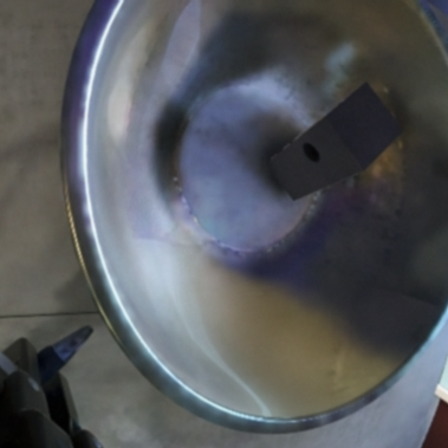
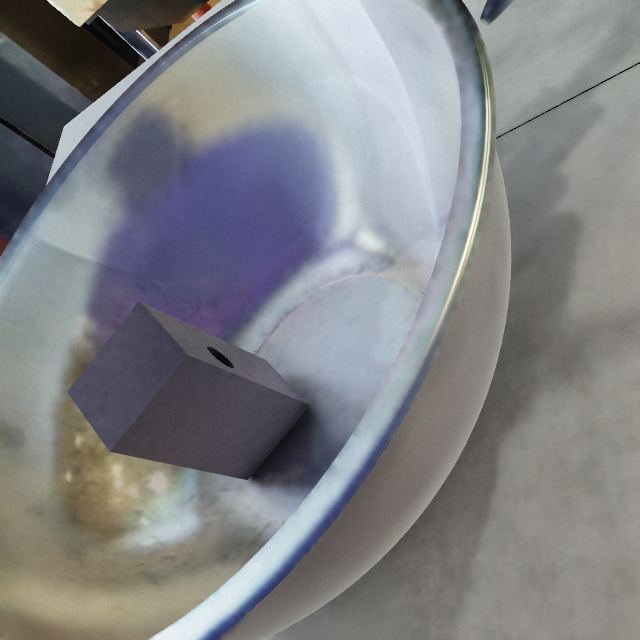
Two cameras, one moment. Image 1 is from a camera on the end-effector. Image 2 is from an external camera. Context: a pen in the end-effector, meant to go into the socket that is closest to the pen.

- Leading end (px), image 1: (91, 327)
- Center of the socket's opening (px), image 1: (311, 152)
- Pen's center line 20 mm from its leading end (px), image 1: (48, 362)
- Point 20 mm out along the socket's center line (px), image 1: (280, 179)
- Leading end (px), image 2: (484, 21)
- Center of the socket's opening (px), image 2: (220, 357)
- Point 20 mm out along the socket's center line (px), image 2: (266, 301)
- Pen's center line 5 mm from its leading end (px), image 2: (495, 5)
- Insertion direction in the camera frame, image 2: [-0.63, 0.77, 0.08]
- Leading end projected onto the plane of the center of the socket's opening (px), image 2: (214, 355)
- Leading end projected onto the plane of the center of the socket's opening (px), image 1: (314, 148)
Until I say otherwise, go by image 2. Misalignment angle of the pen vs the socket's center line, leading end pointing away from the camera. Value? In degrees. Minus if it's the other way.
3
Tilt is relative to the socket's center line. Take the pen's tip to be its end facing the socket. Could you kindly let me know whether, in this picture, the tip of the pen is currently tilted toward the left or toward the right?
The tip is tilted toward the right.
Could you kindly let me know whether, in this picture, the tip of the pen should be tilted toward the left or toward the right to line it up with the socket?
The tip should be tilted toward the left.
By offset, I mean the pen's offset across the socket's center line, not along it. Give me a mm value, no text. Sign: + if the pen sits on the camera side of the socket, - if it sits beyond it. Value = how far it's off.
3.6
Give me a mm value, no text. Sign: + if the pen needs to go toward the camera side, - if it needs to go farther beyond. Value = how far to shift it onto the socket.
-3.6
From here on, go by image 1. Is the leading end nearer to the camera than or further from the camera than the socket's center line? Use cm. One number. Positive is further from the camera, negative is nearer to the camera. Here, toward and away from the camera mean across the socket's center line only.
-0.39
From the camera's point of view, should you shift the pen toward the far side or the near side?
The far side
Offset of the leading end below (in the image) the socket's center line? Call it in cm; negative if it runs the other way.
-0.06
